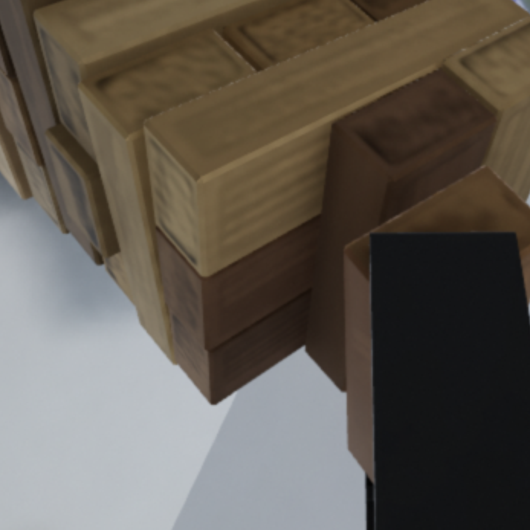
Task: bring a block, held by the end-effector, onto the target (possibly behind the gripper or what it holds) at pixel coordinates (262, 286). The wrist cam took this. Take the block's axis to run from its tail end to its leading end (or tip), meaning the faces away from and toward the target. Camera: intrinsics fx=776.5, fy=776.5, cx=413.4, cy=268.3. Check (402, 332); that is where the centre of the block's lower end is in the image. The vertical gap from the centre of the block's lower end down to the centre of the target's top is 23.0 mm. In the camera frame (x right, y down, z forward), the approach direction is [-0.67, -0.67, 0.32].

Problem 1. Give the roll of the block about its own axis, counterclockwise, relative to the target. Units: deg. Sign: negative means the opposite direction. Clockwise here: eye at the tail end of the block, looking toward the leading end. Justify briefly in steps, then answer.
Across its leading end, its midline runs from (343, 370) to (457, 296)
Matched to the target, that would run from (344, 366) to (455, 301)
So it's rolled about 7° counterclockwise
Answer: 7

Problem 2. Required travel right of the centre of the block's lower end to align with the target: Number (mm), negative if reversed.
-11.2

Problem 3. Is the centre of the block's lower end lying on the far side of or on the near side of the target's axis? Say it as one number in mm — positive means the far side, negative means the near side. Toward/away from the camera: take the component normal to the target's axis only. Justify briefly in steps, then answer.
Leading end at (402, 332), target at (262, 286)
Gap along the axis ≈ 23.0 mm
Pushed straight on, it lands at (308, 235)
Its miss has a component of 7.1 px to the near side
Scale that way ≈ 2.65 px/mm
Offset = 7.1 / 2.65 = 2.7 mm
Answer: -2.7

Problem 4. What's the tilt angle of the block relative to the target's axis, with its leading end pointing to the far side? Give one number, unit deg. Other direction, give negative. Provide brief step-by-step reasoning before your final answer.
Leading end at (402, 332)
10 mm back along its center line: (442, 380)
If it were straight, that would be at (446, 378)
The difference has a component of 0.9 px to the near side
At about 1.37 px/mm, that's 0.9 / 1.37 = 0.7 mm
Its tail end leans asin(0.7 / 10) = 4° that way, so its leading end points to the far side
Answer: 4

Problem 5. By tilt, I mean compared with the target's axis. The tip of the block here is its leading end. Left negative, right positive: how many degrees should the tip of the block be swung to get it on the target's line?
-4°

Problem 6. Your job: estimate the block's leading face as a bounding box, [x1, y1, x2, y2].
[340, 160, 487, 447]

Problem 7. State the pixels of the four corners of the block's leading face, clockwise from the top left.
(340, 245), (487, 160), (438, 382), (345, 447)

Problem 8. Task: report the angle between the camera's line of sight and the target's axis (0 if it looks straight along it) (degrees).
65 degrees

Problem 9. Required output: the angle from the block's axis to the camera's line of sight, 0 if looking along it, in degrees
70 degrees

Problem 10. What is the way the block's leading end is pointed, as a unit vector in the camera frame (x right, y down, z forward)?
[-0.61, -0.69, 0.39]
